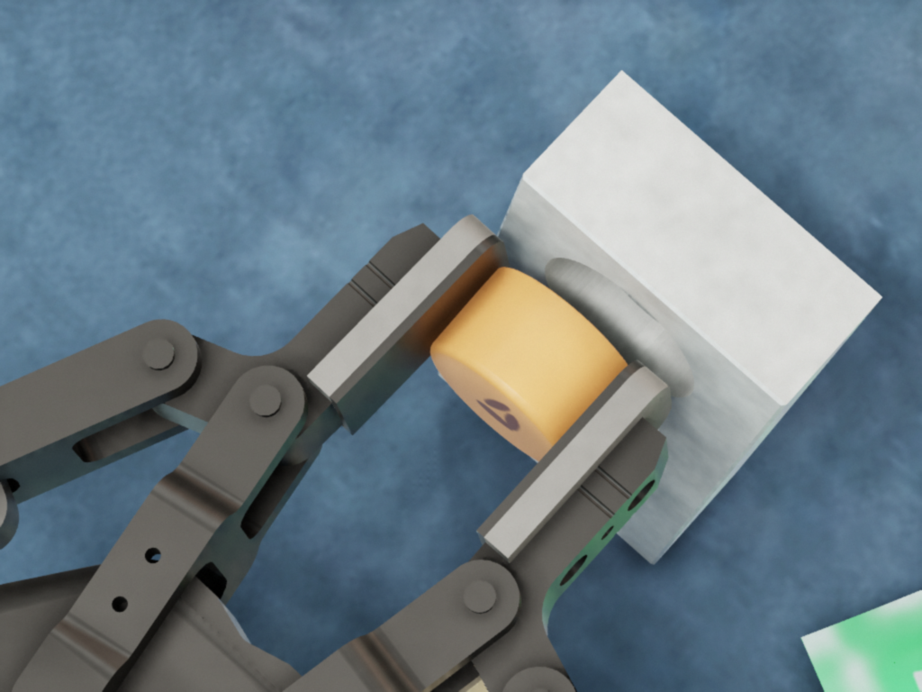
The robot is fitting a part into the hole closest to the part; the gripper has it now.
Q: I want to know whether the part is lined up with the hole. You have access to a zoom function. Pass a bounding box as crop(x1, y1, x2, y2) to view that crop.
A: crop(430, 160, 740, 470)
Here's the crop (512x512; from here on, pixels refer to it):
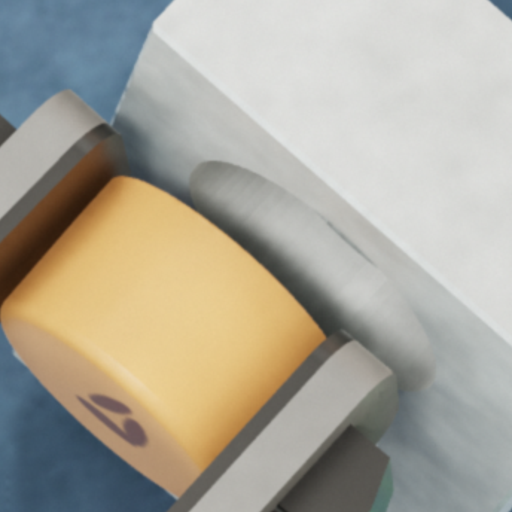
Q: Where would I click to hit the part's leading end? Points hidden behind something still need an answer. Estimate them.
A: [227, 280]
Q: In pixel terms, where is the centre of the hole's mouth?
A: [311, 277]
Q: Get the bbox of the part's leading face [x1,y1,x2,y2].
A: [109, 174, 345, 385]
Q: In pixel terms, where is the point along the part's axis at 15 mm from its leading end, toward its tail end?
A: [127, 392]
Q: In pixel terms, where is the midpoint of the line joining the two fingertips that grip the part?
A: [186, 303]
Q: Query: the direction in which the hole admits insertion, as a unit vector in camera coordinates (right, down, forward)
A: [0.66, -0.70, 0.29]
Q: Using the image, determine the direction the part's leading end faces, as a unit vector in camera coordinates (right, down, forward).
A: [0.65, -0.73, 0.20]
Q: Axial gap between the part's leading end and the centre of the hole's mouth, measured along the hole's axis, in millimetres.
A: 6 mm
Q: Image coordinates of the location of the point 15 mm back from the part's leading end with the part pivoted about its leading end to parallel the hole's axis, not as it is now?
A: [127, 387]
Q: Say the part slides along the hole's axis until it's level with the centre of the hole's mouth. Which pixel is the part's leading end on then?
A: [268, 235]
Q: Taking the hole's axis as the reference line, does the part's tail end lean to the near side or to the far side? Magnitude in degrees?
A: Far side, 5°
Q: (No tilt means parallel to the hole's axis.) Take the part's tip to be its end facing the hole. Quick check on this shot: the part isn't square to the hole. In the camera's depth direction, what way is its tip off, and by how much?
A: Toward the camera, 5°
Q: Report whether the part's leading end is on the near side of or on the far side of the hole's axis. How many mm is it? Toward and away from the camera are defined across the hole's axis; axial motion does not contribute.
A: 0 mm
